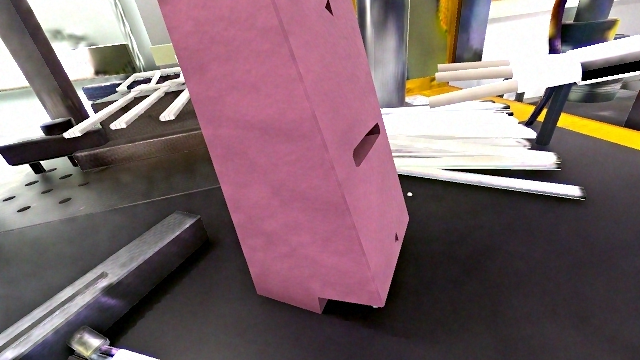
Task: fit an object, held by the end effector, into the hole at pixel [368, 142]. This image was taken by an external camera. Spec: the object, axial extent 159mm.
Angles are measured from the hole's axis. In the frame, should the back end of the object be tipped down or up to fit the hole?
up
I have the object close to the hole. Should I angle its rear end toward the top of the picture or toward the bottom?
Top
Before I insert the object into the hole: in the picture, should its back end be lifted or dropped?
Lifted
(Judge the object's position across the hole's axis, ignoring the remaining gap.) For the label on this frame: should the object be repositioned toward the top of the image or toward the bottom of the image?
Bottom
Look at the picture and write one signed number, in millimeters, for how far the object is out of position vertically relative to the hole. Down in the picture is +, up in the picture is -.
-10 mm
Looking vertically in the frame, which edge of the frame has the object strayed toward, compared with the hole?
The top edge
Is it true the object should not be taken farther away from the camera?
No
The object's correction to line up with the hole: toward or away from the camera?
Away
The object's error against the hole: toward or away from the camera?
Toward
